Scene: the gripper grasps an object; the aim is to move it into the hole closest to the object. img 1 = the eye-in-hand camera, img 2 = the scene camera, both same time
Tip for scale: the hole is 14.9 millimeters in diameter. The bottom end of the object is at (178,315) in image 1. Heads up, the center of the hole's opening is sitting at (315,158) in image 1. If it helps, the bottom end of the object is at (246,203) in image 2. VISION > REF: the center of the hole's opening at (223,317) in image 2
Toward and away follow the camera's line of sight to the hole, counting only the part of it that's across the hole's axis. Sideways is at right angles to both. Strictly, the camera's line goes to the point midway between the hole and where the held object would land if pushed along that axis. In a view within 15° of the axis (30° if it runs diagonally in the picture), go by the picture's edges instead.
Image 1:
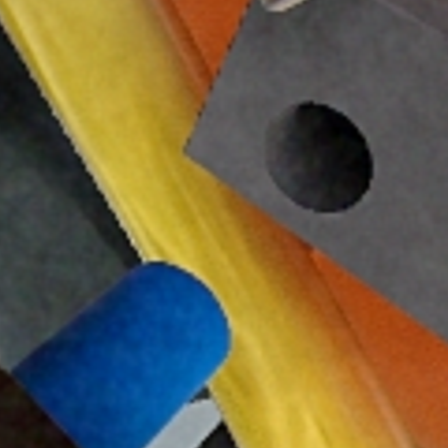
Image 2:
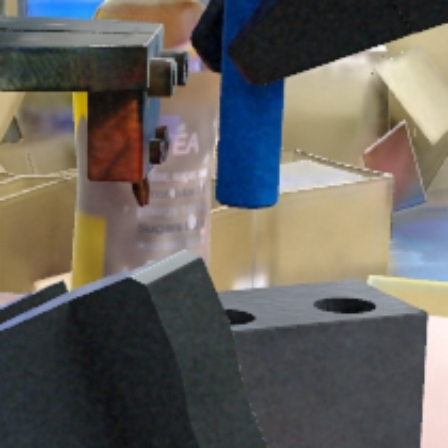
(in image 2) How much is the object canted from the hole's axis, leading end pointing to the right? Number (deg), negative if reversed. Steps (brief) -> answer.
Leading end at (246,203)
20 mm back along its center line: (250,114)
If it were straight, that would be at (249,114)
The difference has a component of 1.8 px to the right
At about 4.53 px/mm, that's 1.8 / 4.53 = 0.4 mm
Its tail end leans asin(0.4 / 20) = 1° that way, so its leading end points to the left
So: -1

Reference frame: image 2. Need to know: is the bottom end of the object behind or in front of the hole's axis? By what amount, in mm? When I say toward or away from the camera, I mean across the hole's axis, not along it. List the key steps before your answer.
Image 2: leading end at (246,203), hole at (223,317)
Image 1: leading end at (178,315), hole at (315,158)
Let g be the gap along the axis, d the offset away from image 2's camera, and s the offset to the right in image 2
s ≈ 4.6 mm
In image 2 it looks 25.7 mm out along the axis: 0.97 g + 0.26 d = 25.7
In image 1 it looks 22.5 mm out along the axis: 0.56 g - 0.82 d + 0.12 s = 22.5
Solving: g = 28.5 mm, d = -7.3 mm
So: in front, 7.3 mm

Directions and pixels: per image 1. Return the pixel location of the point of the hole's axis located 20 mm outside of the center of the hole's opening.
(238,223)

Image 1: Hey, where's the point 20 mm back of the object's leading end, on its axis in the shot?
(68,419)

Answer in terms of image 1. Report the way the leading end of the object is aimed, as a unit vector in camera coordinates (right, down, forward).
[0.56, -0.37, 0.74]

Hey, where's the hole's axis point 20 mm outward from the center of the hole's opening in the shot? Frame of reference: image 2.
(225,232)

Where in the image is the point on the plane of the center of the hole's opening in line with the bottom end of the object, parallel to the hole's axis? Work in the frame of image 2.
(242,326)

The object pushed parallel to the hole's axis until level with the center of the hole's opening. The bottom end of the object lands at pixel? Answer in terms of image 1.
(294,211)

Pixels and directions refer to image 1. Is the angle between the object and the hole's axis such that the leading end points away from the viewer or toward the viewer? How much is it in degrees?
0 degrees

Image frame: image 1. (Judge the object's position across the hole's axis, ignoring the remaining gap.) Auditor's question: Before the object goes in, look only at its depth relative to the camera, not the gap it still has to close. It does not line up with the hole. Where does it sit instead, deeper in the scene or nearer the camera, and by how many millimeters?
Deeper in the scene, 8.0 mm
